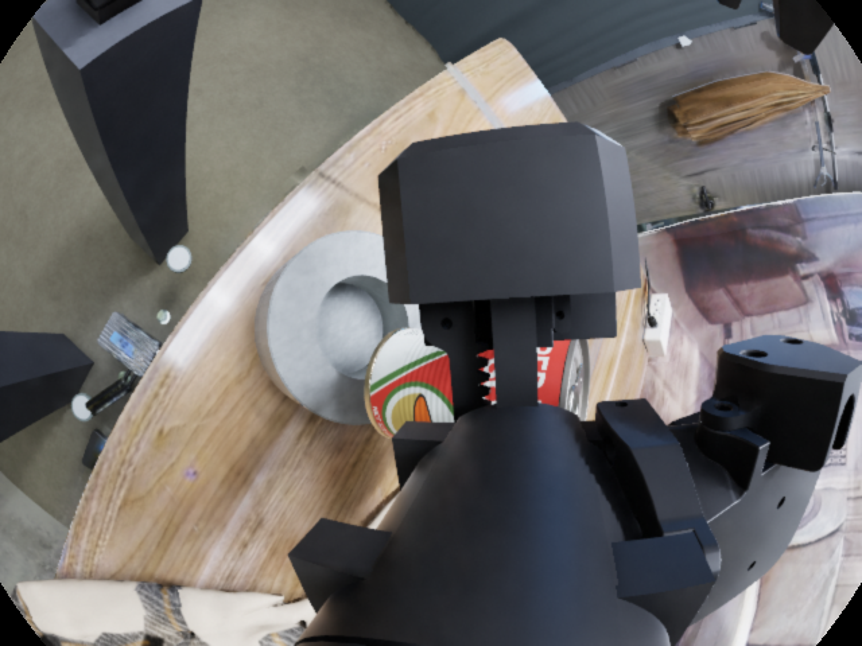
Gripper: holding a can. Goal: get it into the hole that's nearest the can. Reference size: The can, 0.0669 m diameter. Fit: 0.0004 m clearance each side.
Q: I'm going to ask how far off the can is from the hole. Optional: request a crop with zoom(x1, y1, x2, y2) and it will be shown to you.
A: zoom(240, 120, 640, 520)
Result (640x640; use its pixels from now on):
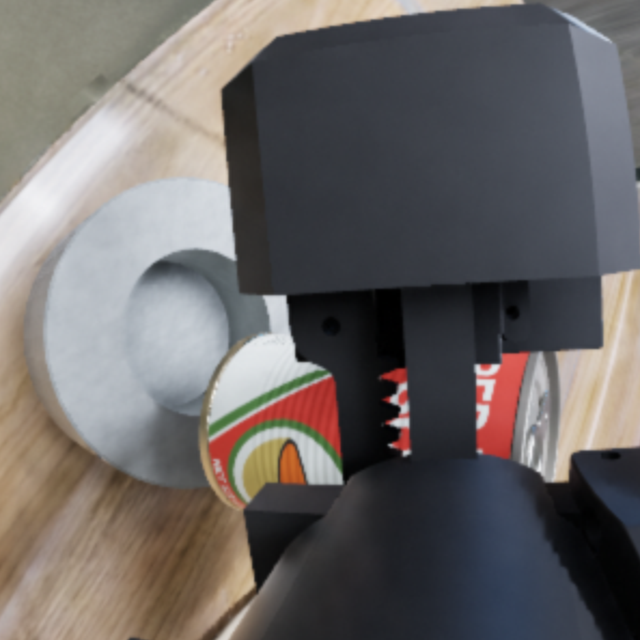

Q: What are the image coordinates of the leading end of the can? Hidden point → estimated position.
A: (262, 422)

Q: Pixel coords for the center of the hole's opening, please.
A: (201, 331)

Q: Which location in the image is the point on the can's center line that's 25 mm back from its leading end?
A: (319, 430)

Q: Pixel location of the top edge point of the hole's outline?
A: (208, 249)

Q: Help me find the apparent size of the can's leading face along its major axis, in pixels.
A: 179

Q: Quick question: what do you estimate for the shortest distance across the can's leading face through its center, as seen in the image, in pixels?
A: 111

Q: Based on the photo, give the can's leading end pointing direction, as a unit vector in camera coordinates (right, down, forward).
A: [-0.83, -0.01, 0.56]

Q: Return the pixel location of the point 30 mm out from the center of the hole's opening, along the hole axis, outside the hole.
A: (238, 329)

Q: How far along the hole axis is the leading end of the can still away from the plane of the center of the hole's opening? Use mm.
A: 29 mm

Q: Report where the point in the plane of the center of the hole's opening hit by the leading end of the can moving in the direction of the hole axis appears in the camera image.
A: (224, 415)

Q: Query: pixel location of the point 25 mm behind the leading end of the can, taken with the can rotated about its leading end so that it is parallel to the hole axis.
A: (302, 430)

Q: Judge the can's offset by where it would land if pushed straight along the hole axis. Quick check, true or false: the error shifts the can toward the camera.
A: False

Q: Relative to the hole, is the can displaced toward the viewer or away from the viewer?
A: Away from the viewer

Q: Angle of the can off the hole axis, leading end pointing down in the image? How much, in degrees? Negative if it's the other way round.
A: -1

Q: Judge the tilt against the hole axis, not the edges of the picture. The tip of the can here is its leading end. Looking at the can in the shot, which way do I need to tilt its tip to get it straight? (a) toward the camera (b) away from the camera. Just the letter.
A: b
